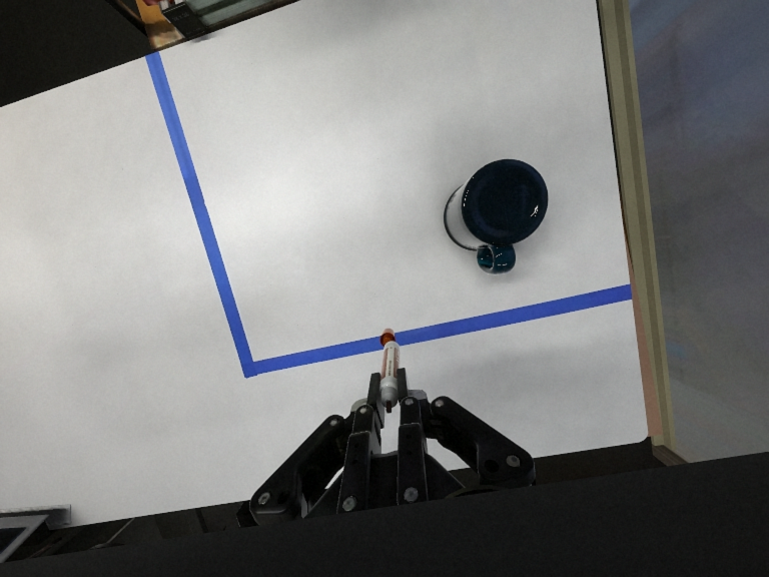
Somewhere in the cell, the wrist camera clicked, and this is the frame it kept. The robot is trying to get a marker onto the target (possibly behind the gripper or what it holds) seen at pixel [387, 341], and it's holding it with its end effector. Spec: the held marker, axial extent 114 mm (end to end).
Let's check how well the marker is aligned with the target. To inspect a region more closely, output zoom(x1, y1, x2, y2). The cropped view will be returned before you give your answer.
zoom(350, 290, 460, 400)
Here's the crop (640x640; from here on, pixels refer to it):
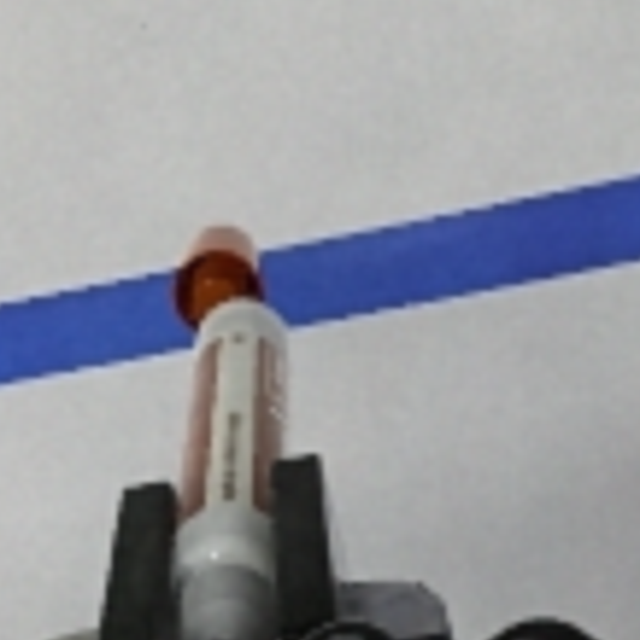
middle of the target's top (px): [216, 304]
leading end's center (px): [243, 342]
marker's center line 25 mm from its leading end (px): [240, 395]
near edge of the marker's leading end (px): [248, 298]
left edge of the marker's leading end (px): [197, 336]
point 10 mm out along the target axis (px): [213, 322]
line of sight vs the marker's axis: 21°
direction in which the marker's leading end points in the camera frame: [0.05, -0.13, 0.99]

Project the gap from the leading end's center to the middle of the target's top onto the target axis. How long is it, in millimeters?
Can't tell exactly from this far: about 0 to 28 mm. A closer look would help.
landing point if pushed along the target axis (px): [243, 337]
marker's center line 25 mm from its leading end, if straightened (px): [237, 396]

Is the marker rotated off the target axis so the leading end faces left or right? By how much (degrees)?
1° left

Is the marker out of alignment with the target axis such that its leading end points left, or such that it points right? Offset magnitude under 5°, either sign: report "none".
none

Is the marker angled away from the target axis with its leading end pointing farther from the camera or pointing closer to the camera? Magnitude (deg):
0°

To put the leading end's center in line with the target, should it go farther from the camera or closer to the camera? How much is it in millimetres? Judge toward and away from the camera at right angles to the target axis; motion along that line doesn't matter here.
6.0 mm closer

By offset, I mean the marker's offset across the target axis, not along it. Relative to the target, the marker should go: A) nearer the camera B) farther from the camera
A
